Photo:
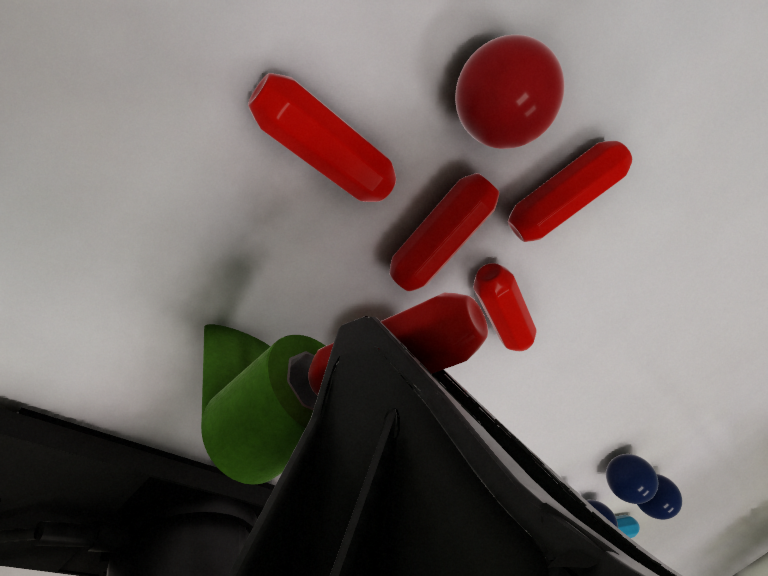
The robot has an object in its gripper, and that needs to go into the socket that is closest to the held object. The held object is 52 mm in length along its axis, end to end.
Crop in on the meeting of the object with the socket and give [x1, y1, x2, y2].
[240, 260, 500, 520]
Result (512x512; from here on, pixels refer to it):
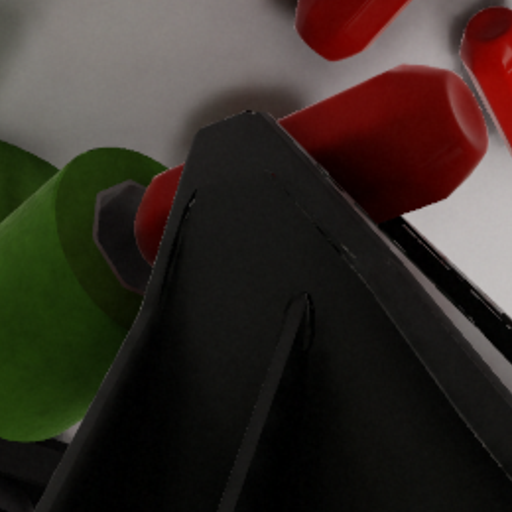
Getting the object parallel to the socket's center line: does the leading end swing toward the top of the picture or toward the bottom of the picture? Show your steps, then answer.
Leading end at (160, 236)
50 mm back along its center line: (453, 117)
If it were straight, that would be at (411, 44)
The difference has a component of 83.0 px toward the bottom of the picture
At about 8.14 px/mm, that's 83.0 / 8.14 = 10.2 mm
Its back end leans asin(10.2 / 50) = 12° that way, so its leading end points toward the top of the picture
Answer: down
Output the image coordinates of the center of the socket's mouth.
(148, 240)
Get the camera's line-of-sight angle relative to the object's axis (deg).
50
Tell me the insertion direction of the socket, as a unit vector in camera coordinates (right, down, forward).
[-0.69, 0.57, 0.45]
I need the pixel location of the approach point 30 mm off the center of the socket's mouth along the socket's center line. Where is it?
(285, 134)
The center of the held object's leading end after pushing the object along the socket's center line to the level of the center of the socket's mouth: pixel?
(151, 243)
